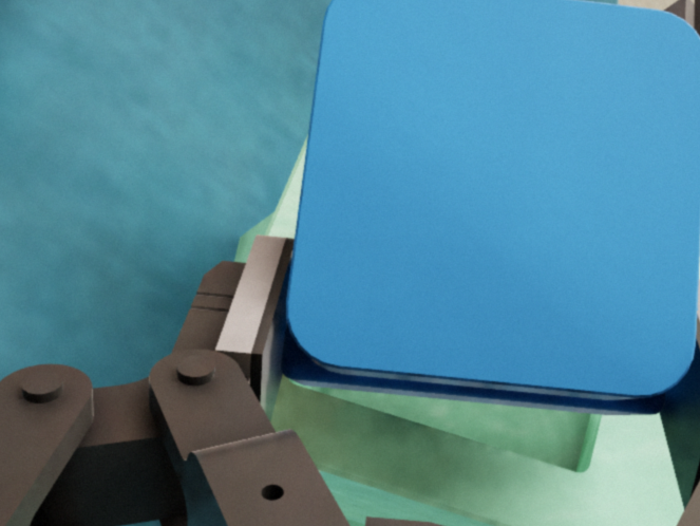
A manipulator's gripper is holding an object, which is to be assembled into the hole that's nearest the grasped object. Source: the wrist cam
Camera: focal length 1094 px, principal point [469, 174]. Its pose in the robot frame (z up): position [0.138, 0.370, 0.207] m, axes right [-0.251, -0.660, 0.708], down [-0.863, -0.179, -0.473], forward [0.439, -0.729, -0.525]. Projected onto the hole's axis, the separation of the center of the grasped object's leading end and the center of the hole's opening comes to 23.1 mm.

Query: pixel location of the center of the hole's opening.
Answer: [478, 287]
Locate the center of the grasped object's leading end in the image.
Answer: [472, 240]
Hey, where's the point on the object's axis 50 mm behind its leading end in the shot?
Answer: [499, 192]
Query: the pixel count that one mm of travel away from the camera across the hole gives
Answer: 4.1
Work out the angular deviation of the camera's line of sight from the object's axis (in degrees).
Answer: 10 degrees
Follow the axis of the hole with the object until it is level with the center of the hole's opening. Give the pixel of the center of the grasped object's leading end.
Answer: [467, 282]
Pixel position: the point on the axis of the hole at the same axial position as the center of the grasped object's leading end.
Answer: [485, 245]
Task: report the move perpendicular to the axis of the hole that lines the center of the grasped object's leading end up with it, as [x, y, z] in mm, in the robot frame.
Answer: [-1.6, -1.7, 1.6]
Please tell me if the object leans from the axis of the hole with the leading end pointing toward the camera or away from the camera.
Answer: away
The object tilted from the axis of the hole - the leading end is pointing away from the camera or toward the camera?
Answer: away
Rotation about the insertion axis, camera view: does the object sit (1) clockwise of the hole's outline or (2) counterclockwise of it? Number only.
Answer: 2
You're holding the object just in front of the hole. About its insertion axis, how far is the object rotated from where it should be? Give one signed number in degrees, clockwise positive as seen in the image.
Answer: -12°
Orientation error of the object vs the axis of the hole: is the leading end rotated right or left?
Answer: left
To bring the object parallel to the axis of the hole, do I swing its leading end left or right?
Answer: right
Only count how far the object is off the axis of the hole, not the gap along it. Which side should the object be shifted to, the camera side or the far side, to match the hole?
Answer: The camera side, 0.6 mm.
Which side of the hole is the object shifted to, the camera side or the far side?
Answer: The far side, 0.6 mm.
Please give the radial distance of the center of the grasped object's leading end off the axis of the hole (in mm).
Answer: 2.9 mm
